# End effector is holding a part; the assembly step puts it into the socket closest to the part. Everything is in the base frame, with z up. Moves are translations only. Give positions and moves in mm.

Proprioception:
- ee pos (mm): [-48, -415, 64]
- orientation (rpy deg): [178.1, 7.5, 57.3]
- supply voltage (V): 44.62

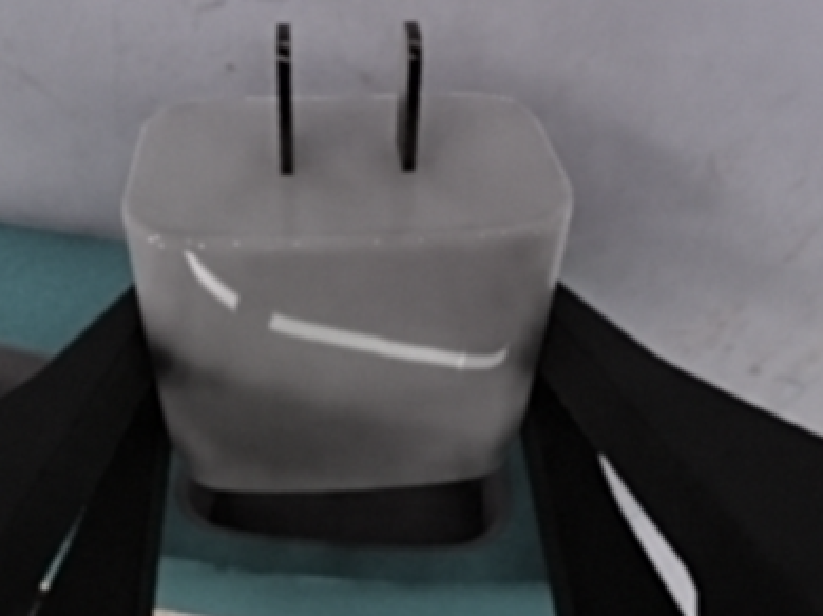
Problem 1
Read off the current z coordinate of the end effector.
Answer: 64 mm
